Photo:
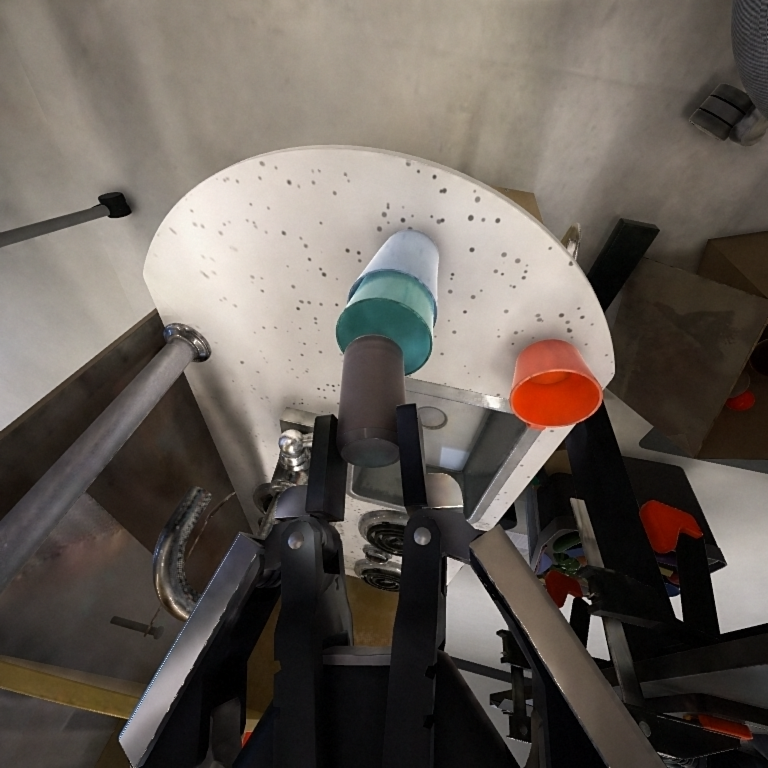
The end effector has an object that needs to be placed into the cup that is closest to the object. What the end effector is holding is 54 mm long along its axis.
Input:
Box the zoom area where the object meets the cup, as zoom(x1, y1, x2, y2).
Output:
zoom(260, 230, 480, 450)
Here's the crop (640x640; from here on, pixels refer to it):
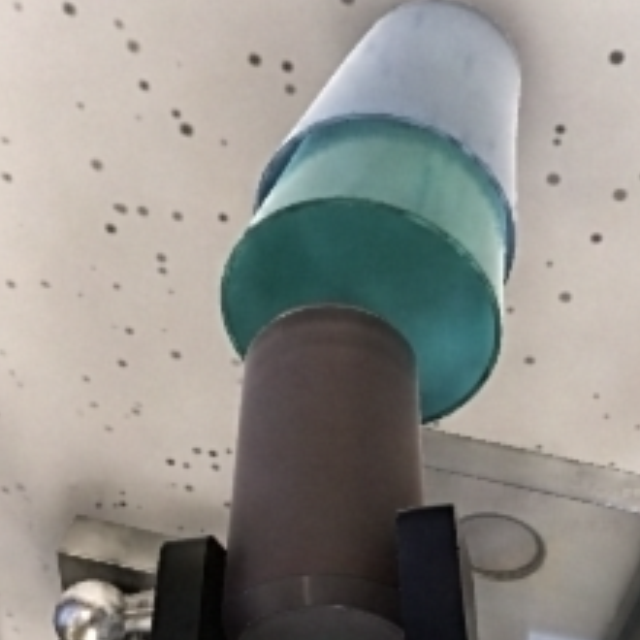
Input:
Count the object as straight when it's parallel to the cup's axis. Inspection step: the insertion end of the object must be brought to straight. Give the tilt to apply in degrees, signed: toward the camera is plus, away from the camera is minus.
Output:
-3°
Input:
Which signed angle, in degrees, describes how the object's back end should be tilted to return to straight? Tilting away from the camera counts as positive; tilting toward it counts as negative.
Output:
-3°
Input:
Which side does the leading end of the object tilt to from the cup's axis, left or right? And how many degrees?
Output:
left, 13°
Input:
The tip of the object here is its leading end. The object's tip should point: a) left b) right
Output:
b
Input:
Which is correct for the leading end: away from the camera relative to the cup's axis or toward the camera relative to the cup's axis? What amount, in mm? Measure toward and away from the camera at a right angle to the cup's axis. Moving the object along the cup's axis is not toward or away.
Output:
away, 1.4 mm
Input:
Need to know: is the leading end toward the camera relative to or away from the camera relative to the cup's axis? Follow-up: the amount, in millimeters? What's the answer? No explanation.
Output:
away, 1.4 mm
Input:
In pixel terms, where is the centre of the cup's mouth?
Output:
(358, 323)
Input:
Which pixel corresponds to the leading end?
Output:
(331, 354)
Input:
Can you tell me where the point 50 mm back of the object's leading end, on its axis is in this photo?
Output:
(325, 626)
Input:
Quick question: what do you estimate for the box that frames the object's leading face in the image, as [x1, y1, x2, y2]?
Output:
[254, 297, 408, 404]
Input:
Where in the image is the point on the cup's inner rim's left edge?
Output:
(228, 278)
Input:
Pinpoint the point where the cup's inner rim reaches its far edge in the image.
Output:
(326, 414)
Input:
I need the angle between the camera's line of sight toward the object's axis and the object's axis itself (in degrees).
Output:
46°
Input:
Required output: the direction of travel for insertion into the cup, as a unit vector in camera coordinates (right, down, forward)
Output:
[0.20, -0.69, 0.69]
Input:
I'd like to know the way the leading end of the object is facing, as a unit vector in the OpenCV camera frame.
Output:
[0.00, -0.78, 0.63]
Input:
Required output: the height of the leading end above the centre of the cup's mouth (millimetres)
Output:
7.9 mm
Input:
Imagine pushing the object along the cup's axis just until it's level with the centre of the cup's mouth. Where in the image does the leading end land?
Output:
(341, 324)
